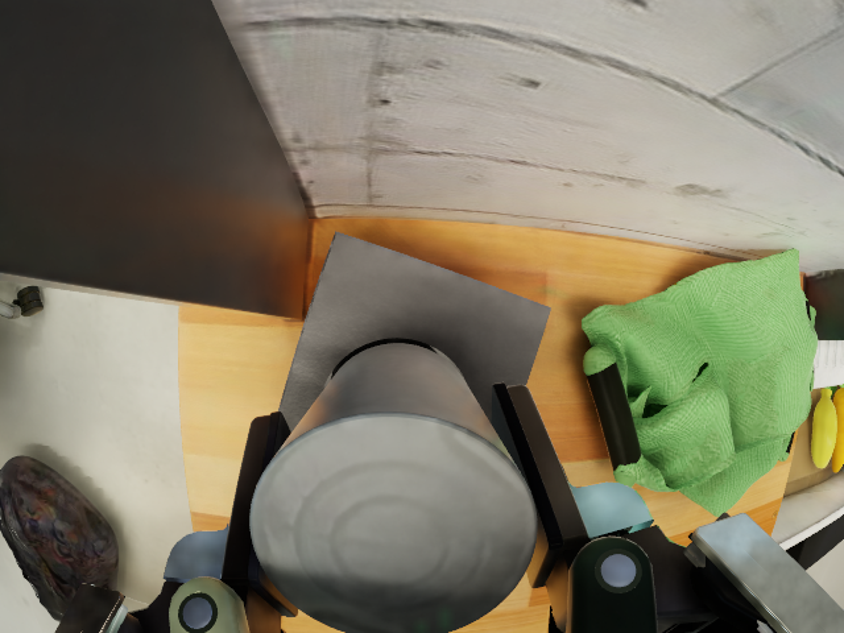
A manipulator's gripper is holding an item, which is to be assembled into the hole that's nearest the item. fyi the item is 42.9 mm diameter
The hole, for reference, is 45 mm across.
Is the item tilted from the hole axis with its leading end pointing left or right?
Right
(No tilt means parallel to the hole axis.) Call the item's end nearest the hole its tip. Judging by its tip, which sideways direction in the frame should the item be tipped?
Left
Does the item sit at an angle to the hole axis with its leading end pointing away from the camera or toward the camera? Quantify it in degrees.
Toward, 2°
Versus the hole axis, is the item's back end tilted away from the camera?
Yes
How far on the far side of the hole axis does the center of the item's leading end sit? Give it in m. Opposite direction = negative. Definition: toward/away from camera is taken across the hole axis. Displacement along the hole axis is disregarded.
-0.0001
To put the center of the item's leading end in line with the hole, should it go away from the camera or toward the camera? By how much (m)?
Away, 0.0001 m
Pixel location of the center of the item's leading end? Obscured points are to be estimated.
x=398, y=417
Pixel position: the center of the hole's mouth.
x=396, y=415
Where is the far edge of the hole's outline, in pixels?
x=414, y=483
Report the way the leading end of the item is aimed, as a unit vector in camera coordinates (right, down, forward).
[-0.04, -0.08, 1.00]
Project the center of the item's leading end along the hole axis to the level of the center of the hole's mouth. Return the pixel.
x=397, y=414
